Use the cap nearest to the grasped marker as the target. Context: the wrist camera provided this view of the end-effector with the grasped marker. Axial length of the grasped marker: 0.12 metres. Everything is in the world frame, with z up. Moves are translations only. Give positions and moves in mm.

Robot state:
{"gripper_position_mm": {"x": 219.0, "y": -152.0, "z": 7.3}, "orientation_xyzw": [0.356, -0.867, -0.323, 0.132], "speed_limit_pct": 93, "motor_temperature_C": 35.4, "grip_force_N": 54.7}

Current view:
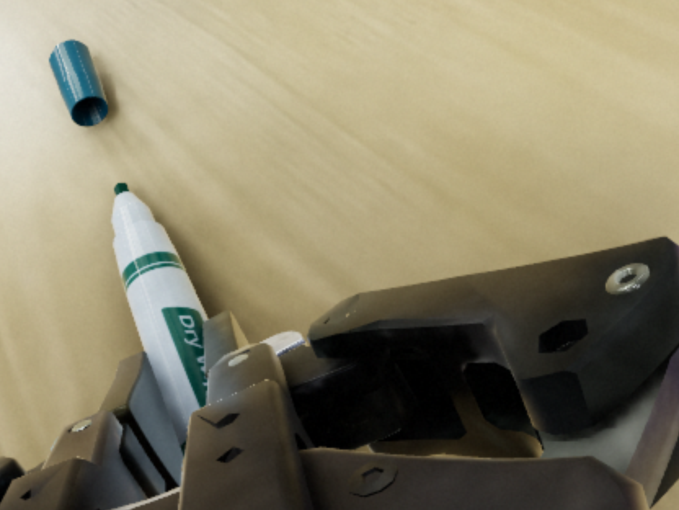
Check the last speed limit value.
93%
